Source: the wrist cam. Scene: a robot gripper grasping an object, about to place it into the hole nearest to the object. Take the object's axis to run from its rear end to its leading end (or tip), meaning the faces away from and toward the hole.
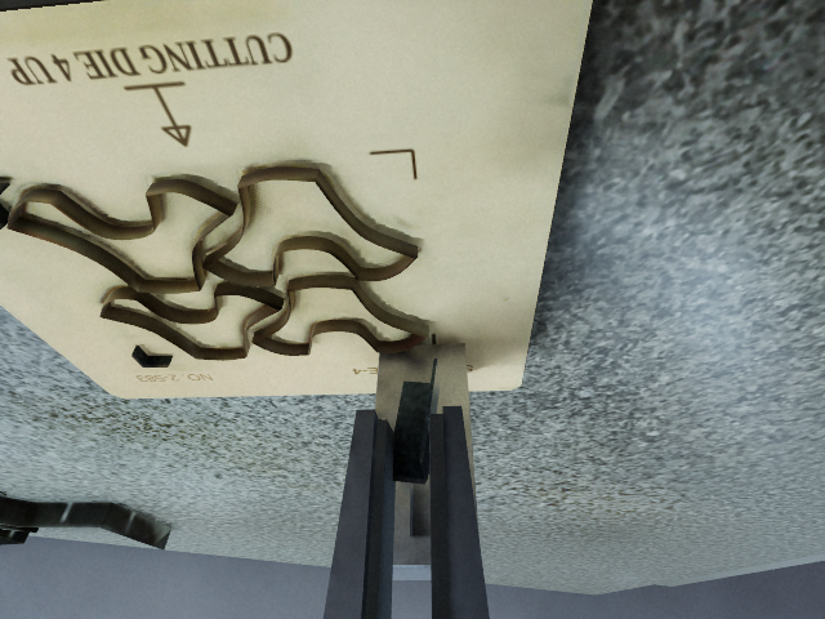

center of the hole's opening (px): [429, 490]
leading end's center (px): [415, 429]
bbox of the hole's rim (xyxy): [409, 448, 450, 536]
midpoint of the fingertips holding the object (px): [412, 426]
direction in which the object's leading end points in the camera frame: [0.11, 0.64, 0.76]
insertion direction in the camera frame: [0.11, 0.63, 0.76]
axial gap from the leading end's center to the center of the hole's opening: 5.47 cm
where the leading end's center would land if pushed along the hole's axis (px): [433, 501]

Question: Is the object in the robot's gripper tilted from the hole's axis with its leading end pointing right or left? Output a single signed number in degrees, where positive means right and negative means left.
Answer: 0

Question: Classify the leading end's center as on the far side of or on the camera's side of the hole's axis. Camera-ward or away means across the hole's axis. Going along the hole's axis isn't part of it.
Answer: camera's side

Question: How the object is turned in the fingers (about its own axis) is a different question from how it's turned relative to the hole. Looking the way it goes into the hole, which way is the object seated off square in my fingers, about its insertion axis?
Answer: Clockwise

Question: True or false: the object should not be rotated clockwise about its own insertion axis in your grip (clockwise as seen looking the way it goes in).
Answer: True

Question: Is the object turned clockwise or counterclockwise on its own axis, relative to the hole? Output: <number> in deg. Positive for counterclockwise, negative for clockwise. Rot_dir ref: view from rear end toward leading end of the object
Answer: -8
